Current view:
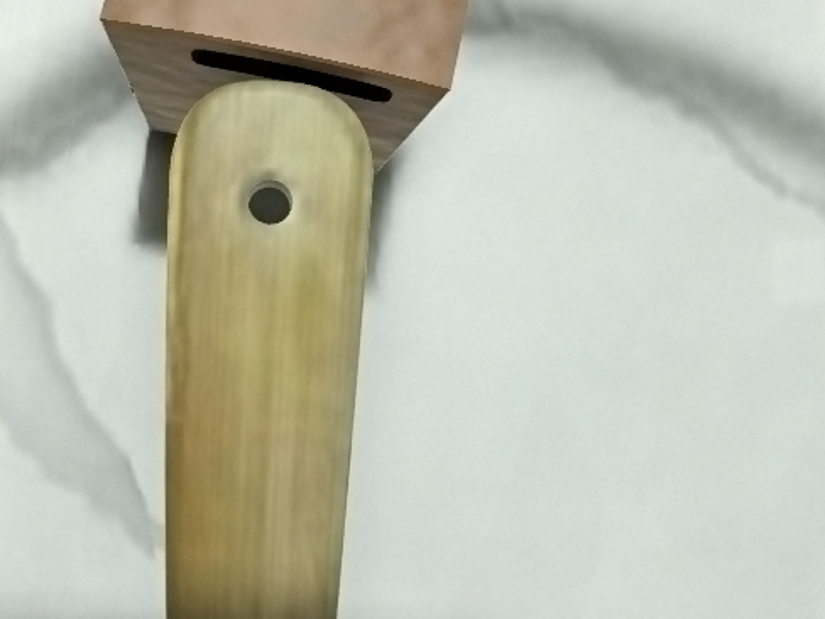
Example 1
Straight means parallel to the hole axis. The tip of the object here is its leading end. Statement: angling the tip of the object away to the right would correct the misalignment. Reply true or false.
true
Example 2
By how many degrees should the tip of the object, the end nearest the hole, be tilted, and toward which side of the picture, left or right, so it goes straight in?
8° to the right
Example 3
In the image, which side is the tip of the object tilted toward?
Left
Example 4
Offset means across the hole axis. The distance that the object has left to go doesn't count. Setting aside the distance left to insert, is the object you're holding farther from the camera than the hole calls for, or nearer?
Nearer
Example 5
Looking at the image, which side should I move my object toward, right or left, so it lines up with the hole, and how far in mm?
Right, 2 mm
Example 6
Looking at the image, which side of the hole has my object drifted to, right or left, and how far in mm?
Left, 2 mm
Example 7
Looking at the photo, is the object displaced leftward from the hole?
Yes
